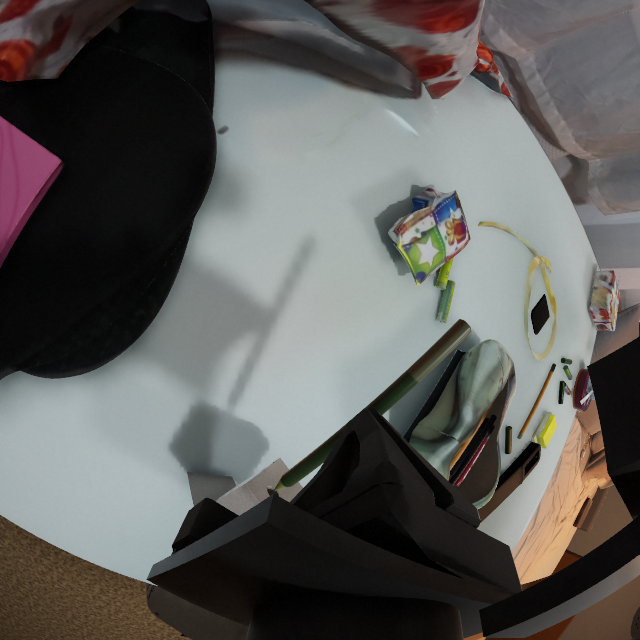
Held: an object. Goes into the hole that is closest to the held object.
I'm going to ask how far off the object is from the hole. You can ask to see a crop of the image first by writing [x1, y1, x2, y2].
[240, 430, 340, 530]
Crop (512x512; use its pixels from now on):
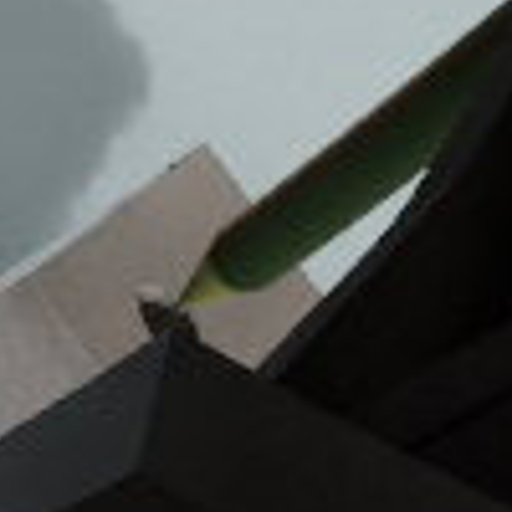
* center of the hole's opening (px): (169, 322)
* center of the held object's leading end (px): (177, 307)
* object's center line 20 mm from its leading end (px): (293, 220)
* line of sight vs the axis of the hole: 60 deg
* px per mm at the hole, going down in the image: 8.6
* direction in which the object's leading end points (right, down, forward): [-0.69, 0.70, 0.19]
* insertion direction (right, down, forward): [-0.77, 0.63, 0.10]
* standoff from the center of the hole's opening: 1.8 mm
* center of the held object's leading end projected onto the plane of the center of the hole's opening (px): (166, 314)
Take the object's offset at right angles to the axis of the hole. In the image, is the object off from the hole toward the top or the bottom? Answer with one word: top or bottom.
top
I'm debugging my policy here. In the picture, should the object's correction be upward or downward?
Downward
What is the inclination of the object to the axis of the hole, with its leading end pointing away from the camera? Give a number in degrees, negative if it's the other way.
+7
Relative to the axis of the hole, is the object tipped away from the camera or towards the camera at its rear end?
towards
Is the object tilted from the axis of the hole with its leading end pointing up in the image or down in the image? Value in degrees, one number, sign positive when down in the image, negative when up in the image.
+4
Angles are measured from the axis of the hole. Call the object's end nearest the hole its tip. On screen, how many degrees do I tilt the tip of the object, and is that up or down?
4°, up
